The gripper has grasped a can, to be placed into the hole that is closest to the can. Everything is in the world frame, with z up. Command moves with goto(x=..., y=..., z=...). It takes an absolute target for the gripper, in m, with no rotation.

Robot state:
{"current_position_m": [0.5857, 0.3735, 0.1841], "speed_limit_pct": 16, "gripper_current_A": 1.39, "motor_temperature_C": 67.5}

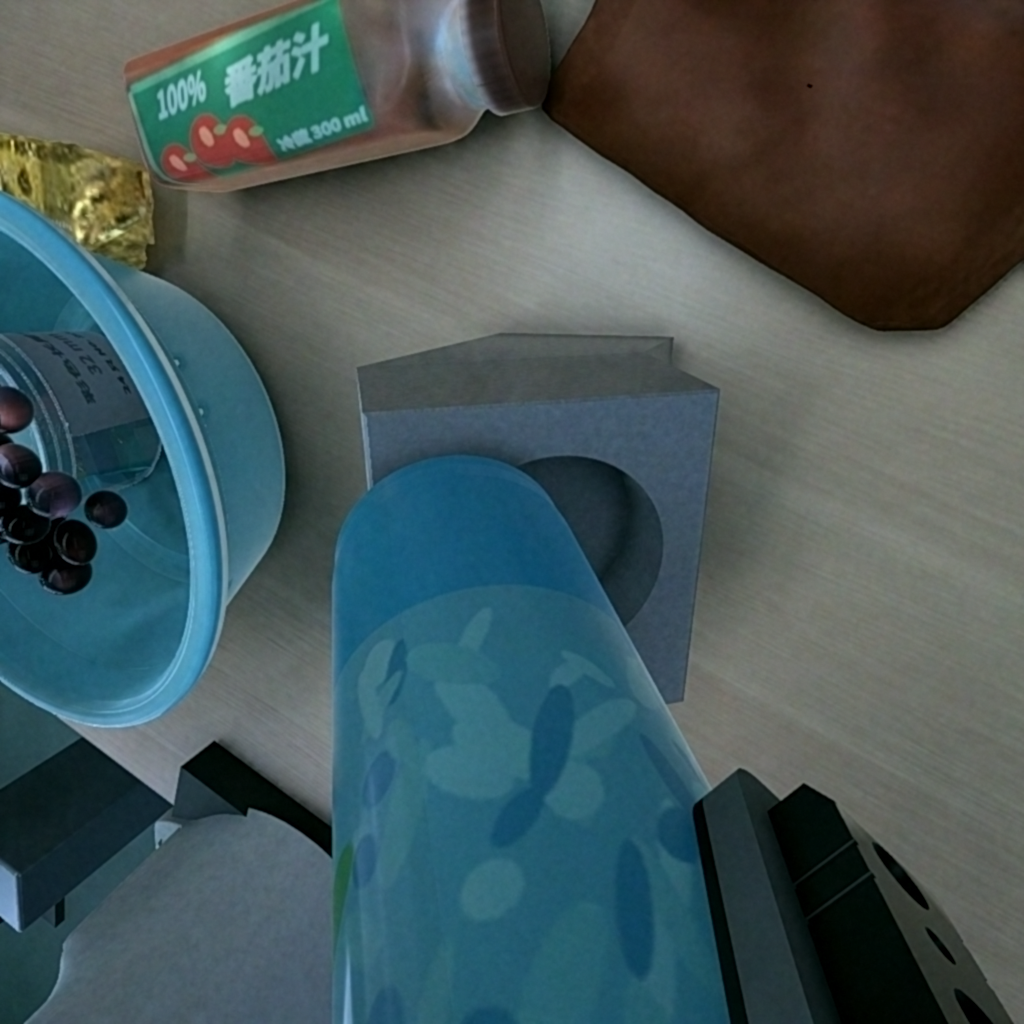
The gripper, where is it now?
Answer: [0.5857, 0.3735, 0.1841]
